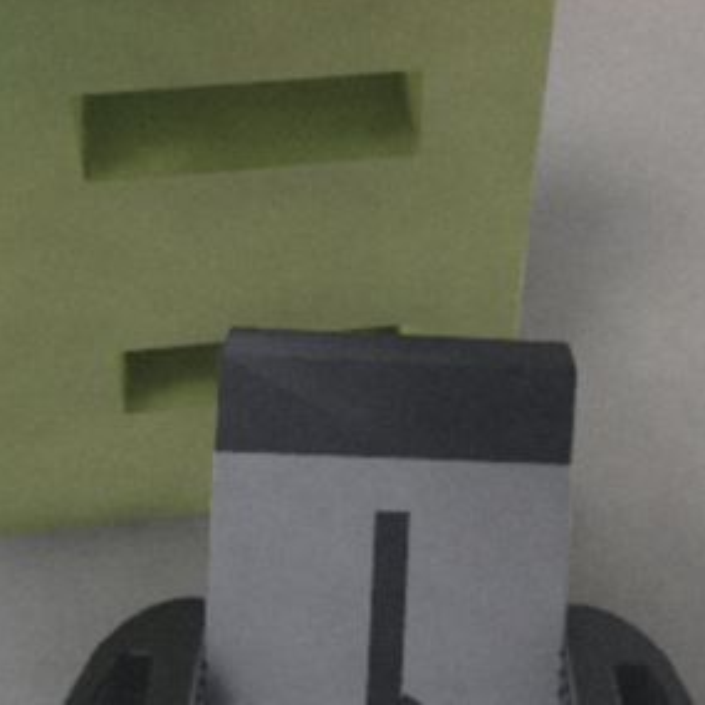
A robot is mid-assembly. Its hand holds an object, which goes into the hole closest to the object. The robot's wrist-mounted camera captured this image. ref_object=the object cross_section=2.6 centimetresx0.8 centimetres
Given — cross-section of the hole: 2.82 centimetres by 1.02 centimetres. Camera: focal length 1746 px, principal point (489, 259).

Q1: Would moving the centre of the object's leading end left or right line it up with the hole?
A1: left
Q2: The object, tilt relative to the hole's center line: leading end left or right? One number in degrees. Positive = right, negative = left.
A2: 11
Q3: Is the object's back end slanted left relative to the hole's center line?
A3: yes
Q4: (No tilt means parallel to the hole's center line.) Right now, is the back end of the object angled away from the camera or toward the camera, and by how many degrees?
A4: Away from the camera, 37 degrees
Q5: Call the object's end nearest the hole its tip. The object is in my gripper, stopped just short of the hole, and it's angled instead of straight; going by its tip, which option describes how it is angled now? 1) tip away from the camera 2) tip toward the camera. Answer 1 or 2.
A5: 2
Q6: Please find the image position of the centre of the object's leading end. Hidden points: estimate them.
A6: (399, 333)
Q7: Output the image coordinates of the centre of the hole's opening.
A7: (251, 126)
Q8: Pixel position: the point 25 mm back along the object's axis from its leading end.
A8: (383, 670)
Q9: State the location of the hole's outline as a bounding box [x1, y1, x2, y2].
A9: [69, 69, 423, 182]
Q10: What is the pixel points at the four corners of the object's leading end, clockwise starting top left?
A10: (222, 326), (229, 326), (563, 341), (576, 341)
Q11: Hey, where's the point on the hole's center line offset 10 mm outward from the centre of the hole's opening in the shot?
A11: (262, 217)
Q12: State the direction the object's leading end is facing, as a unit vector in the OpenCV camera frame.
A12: [0.04, -1.00, 0.04]
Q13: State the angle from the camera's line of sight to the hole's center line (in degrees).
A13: 46°
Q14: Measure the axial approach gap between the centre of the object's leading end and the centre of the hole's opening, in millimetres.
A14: 23 mm
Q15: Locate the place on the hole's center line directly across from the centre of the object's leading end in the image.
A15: (276, 347)
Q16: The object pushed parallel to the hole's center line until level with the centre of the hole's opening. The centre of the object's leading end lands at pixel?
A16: (362, 116)
